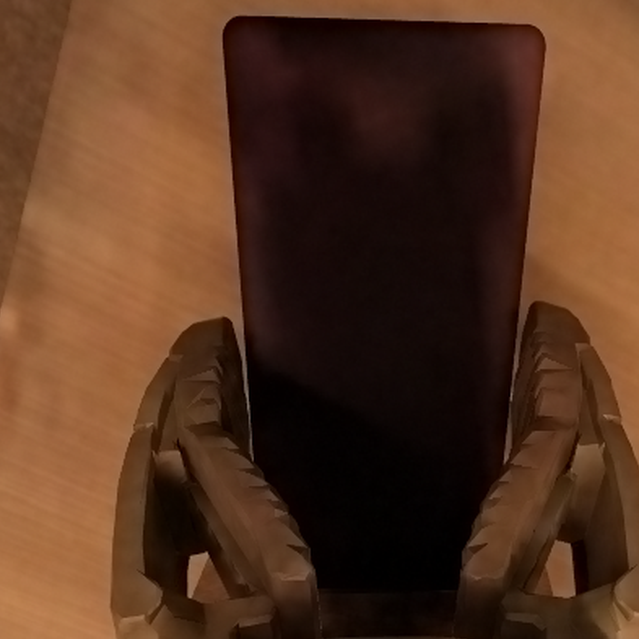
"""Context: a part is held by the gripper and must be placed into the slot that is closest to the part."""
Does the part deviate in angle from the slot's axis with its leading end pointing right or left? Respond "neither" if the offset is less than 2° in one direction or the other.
Left
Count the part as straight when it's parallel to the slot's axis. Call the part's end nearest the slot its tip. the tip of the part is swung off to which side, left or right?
left
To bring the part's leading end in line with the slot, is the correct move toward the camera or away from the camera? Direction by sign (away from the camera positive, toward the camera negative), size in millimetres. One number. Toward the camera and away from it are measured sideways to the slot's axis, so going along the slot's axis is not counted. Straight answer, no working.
+4.8
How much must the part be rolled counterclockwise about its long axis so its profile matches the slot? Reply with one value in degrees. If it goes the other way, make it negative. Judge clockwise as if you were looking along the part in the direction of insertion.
-1
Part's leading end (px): (377, 574)
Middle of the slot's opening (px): (387, 571)
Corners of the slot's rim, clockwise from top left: (282, 553), (494, 550), (501, 591), (271, 594)
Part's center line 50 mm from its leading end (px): (379, 403)
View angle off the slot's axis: 58°
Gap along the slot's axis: 2.3 mm
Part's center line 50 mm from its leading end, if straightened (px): (368, 404)
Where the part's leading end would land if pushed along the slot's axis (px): (377, 581)
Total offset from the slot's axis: 5.6 mm
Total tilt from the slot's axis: 3°
